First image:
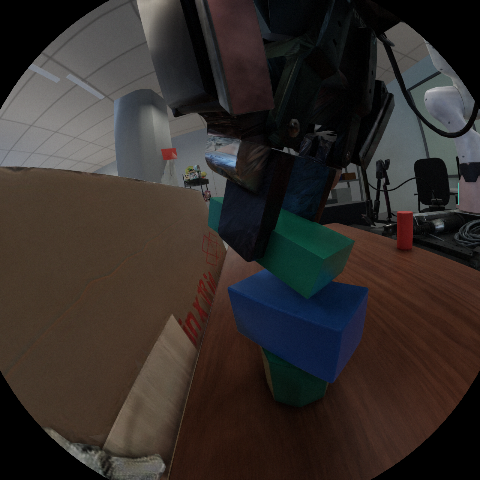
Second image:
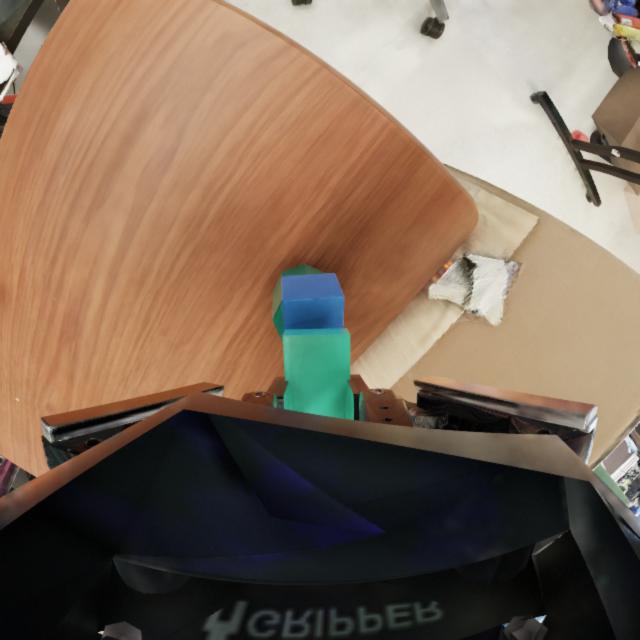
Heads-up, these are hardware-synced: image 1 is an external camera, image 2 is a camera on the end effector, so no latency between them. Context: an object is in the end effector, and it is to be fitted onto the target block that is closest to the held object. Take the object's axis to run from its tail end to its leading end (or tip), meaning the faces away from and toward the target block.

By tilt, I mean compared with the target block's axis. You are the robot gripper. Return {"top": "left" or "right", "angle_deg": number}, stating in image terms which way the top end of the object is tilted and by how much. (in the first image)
{"top": "right", "angle_deg": 20.1}

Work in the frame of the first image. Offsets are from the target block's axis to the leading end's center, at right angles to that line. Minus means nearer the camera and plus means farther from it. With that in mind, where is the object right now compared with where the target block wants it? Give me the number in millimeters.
+8 mm

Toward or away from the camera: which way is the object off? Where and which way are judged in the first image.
Away from the camera

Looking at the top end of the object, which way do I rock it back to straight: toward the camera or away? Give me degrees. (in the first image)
Away from the camera, 11.4°

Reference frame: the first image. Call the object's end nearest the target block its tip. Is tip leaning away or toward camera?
away

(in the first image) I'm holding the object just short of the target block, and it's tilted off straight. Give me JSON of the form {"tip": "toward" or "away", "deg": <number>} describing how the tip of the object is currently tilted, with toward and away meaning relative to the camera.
{"tip": "away", "deg": 11.4}

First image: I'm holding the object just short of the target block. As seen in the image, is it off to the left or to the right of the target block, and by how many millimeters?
To the left, 7 mm
